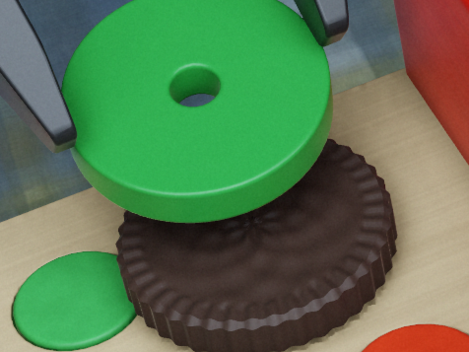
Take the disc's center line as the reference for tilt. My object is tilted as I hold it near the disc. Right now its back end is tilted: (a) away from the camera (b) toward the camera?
b
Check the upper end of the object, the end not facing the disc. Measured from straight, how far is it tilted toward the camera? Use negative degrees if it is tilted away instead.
12°
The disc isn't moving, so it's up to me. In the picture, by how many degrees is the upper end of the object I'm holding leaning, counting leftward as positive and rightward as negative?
-3°
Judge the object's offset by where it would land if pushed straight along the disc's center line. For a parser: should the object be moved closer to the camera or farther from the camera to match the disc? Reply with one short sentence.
It should be moved closer to the camera.
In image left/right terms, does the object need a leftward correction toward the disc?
No
